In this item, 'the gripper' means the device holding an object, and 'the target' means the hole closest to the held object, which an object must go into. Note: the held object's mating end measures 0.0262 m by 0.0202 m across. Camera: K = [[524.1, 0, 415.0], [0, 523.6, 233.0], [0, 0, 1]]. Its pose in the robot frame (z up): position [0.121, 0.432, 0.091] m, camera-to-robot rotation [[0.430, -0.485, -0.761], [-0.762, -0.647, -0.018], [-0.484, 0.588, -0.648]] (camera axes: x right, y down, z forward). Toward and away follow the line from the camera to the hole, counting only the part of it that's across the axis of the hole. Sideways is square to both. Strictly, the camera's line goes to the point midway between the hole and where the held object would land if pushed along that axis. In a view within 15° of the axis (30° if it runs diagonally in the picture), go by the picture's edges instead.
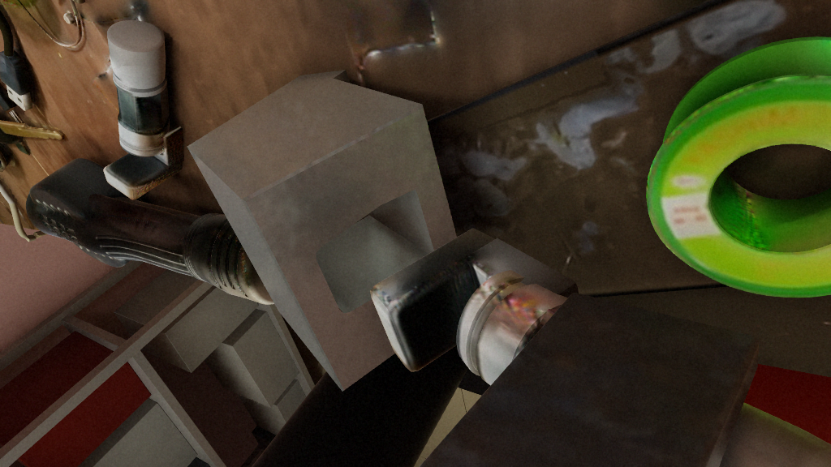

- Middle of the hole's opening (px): (379, 253)
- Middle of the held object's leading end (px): (430, 289)
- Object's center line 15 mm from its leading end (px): (472, 321)
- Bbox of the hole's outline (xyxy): [316, 189, 435, 312]
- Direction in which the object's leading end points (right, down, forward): [-0.50, -0.30, 0.81]
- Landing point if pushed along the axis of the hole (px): (371, 246)
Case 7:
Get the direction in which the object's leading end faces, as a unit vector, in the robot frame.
[-0.68, 0.56, -0.46]
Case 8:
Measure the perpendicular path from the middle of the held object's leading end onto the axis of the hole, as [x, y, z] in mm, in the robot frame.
[-1.8, -2.6, -1.1]
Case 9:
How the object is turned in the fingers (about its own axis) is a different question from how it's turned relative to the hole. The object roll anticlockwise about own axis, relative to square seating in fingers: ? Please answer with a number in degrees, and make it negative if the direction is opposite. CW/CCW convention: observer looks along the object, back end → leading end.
-1
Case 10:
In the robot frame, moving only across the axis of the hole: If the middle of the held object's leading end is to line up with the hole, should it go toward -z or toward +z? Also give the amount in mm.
1.1 mm -z
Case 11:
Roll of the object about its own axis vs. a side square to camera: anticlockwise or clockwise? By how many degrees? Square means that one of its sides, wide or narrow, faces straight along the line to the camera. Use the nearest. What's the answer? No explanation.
28° clockwise
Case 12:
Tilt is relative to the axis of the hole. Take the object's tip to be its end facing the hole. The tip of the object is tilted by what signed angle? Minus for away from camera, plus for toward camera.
-6°
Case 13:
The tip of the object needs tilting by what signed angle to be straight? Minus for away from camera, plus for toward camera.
+6°
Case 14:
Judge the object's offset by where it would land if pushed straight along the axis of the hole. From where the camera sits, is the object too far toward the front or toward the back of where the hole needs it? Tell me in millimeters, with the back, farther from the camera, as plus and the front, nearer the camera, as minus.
-3.3 mm
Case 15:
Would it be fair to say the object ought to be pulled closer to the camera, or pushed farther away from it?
pushed
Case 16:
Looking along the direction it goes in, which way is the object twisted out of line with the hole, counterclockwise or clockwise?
It's twisted 2° clockwise out of line.
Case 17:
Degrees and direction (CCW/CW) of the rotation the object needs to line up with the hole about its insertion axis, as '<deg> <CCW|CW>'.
2 CCW
